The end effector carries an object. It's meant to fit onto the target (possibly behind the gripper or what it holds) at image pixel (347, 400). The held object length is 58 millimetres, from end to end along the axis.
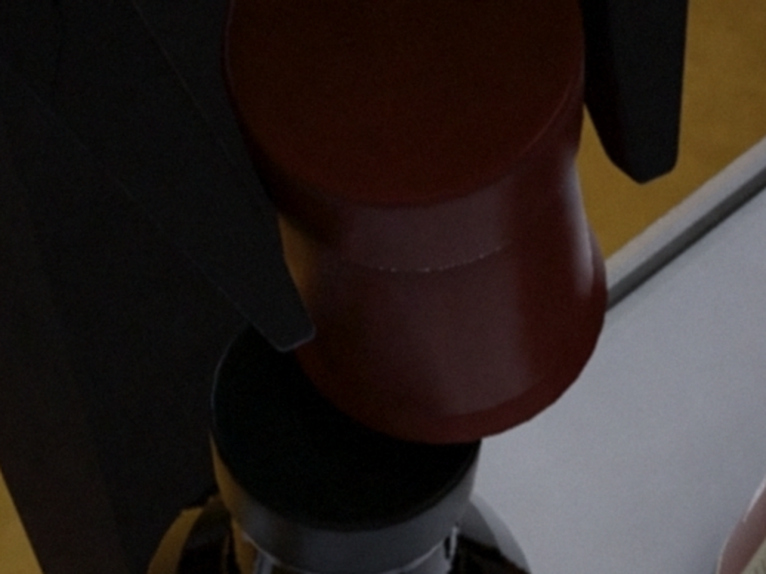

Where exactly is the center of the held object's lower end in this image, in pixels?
(444, 290)
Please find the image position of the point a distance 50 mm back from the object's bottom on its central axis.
(409, 85)
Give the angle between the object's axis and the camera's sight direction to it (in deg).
22°
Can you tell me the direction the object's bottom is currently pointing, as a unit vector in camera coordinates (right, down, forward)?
[0.07, 0.23, 0.97]
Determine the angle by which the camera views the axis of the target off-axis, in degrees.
25°
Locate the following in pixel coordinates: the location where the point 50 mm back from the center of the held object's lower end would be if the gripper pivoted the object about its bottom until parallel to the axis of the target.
(478, 31)
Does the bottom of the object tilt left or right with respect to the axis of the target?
right
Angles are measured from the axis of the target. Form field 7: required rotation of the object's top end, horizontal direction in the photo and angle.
Right, 7°
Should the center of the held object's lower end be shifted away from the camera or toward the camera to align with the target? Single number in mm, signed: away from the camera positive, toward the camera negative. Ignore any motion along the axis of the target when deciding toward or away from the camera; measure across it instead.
-12.2
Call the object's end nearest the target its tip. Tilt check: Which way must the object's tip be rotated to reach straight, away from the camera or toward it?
The tip must be rotated 7° toward the camera.
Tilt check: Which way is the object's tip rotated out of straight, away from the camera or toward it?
The tip is rotated 7° away from the camera.
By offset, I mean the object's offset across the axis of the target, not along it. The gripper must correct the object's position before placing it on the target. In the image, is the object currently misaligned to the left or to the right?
To the right
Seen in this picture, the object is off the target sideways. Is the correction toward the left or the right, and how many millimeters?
Toward the left, 10.4 mm
